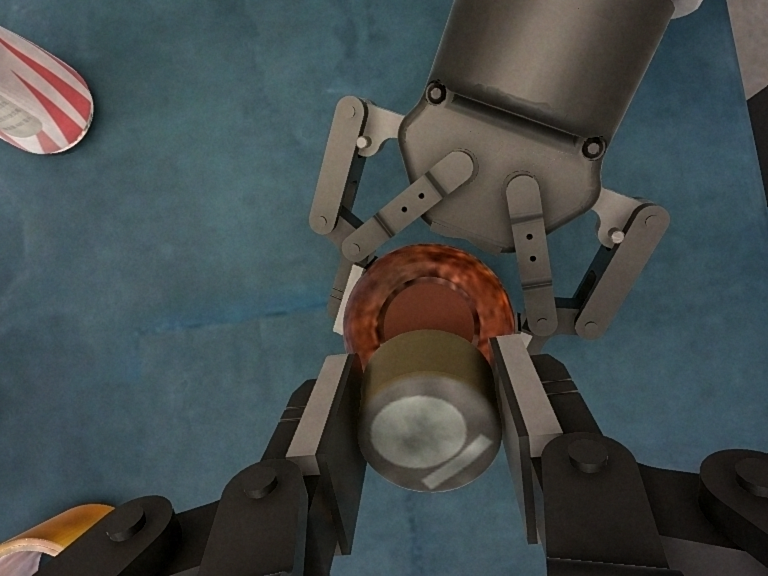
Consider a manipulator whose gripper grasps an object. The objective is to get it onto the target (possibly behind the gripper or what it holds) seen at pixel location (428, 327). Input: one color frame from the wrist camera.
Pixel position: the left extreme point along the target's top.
(383, 327)
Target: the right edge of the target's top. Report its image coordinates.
(474, 327)
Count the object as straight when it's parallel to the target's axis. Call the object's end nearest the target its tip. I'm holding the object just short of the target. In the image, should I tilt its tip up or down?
Down
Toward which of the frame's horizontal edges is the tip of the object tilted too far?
Toward the top edge
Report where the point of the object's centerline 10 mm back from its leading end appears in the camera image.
(428, 414)
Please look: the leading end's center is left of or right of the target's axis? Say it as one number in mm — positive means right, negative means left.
-0.5
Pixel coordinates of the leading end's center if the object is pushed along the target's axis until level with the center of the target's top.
(427, 379)
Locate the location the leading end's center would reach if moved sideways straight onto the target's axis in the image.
(429, 326)
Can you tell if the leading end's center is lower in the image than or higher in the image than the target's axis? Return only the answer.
Lower
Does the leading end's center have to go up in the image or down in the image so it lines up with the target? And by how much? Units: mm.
14.3 mm up
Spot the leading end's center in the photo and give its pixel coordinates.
(427, 388)
